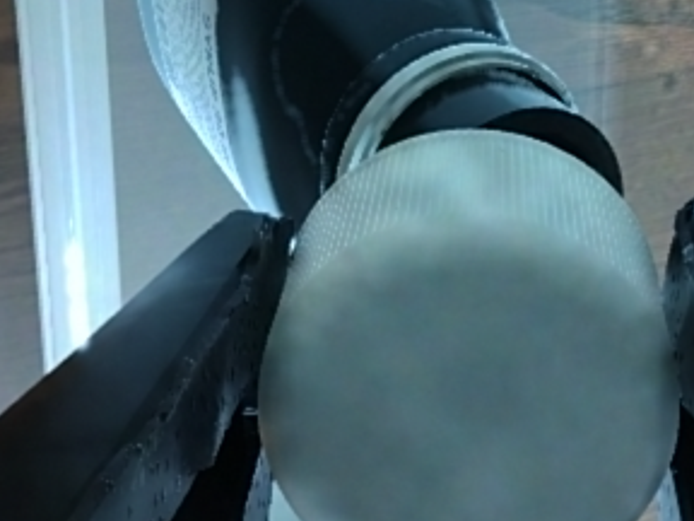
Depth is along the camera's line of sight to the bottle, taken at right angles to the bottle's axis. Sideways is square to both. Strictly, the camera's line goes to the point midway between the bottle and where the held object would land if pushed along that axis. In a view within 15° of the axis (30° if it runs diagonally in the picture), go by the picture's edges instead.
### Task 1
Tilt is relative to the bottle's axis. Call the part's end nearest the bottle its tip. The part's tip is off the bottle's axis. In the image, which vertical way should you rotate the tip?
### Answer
Down
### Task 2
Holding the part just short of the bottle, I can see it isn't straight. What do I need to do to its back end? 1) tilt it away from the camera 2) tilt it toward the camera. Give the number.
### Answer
1
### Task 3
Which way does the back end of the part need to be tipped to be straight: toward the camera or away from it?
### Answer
The back end needs to be tipped away from the camera.
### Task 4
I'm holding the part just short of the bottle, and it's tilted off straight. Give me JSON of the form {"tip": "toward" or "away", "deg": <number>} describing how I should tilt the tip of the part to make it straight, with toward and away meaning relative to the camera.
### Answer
{"tip": "toward", "deg": 20}
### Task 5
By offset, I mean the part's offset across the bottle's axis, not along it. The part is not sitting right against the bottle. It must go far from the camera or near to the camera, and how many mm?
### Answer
Far from the camera, by 13.3 mm.
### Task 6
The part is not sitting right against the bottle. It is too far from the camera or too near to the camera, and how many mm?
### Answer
Too near to the camera, by 13.3 mm.
